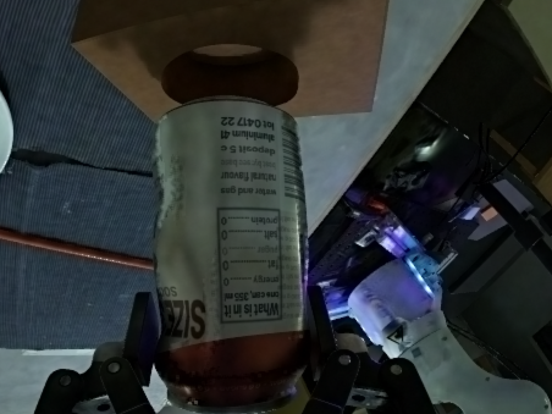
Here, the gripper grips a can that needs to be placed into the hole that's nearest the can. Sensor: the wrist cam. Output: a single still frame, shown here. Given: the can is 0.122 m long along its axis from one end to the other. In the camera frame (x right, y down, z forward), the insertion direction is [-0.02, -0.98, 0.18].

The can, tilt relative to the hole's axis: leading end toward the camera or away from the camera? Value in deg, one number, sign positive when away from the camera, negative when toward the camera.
-1
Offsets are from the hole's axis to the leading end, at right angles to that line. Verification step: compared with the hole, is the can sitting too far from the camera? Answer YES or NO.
NO
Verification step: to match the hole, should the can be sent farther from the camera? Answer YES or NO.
YES
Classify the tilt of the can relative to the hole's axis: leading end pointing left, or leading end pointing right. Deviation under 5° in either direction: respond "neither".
neither
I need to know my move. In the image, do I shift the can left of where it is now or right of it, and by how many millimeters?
Right of it, 1.4 mm
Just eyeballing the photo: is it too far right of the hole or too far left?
It's too far left.
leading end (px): (230, 120)
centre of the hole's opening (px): (232, 84)
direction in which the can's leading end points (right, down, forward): [-0.02, -0.99, 0.15]
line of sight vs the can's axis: 66°
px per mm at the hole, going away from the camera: 1.0
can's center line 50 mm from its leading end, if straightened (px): (231, 227)
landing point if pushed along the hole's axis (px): (229, 76)
